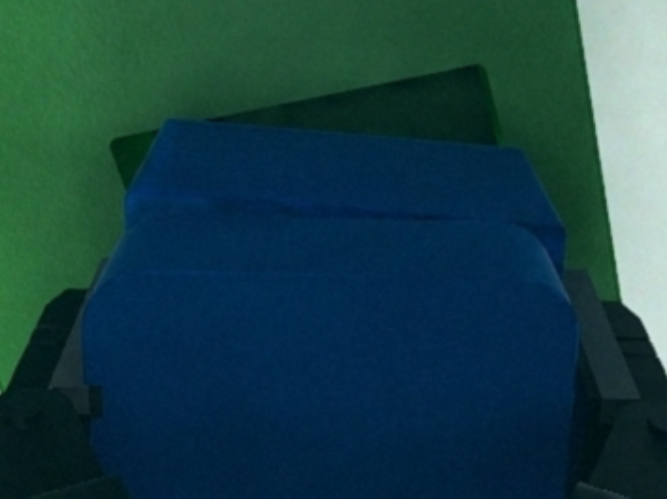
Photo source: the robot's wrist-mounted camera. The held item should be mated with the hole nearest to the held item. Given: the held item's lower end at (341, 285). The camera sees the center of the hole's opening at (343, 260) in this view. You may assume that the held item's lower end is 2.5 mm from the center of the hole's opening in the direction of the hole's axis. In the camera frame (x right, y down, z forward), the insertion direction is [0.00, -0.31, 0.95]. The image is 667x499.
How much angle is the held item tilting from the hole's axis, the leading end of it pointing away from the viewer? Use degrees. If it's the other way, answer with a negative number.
1
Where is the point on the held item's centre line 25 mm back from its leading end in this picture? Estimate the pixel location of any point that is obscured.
(342, 351)
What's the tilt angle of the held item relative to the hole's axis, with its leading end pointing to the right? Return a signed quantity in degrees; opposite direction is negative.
-1
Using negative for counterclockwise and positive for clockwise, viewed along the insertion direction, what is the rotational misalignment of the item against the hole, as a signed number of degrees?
+17°
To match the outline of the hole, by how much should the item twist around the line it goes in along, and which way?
Anticlockwise, 17°.
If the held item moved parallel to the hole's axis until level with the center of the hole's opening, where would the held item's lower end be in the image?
(341, 279)
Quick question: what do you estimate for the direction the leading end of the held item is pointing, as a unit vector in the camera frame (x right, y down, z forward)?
[-0.01, -0.29, 0.96]
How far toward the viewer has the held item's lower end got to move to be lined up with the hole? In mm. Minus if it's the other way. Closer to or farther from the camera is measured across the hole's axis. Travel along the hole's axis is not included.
3.7
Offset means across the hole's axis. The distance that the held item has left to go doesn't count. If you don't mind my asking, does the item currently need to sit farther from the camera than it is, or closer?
closer
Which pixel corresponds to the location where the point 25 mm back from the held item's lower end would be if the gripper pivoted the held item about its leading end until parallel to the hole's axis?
(339, 354)
